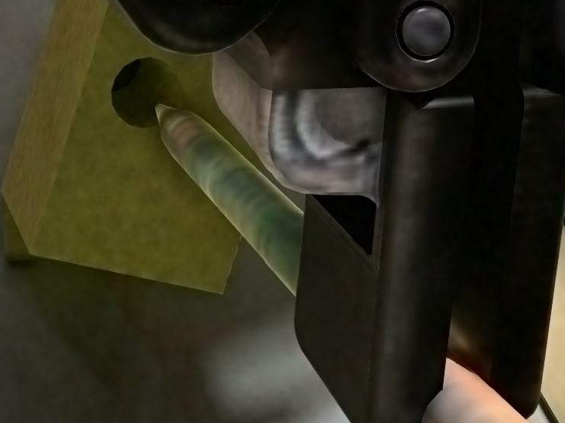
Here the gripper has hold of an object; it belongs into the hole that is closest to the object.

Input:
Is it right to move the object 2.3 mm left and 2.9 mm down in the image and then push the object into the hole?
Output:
Not yet. That move goes the wrong way. Swing the object's tail end 3° up in the image, pivoting on its leading end. Move the object 2.3 mm left and 2.9 mm up in the image. Then guide it straight in.

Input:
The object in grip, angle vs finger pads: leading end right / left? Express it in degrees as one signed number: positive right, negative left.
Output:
0

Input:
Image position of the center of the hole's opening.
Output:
(146, 92)

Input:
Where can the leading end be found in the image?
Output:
(158, 107)

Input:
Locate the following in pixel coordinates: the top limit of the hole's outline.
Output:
(146, 57)

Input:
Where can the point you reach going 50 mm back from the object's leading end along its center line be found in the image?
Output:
(249, 201)

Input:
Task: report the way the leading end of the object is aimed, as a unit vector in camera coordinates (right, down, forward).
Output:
[-0.26, -0.26, 0.93]

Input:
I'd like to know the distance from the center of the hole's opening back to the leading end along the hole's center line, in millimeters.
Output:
0.1 mm

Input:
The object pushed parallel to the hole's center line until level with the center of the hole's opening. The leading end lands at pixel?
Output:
(158, 106)

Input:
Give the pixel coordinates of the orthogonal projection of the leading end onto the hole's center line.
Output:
(146, 92)

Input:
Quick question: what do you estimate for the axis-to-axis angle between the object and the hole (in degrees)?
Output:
3°
